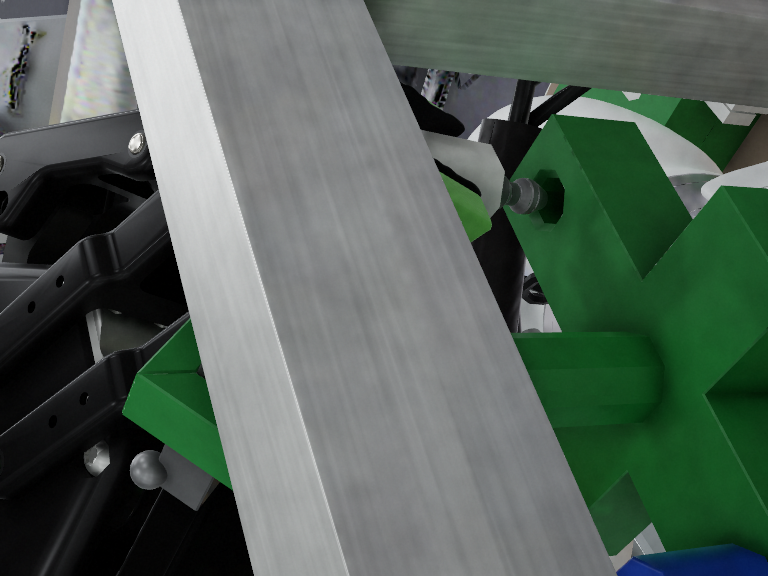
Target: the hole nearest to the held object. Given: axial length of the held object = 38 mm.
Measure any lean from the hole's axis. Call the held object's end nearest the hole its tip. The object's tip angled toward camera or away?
away
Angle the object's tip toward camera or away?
toward
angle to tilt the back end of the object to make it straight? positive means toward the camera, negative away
-8°
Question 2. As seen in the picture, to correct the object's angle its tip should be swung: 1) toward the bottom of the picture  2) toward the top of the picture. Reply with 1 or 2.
2
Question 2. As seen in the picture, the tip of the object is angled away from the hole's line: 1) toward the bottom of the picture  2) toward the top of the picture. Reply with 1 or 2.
1
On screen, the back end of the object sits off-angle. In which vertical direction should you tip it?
Down
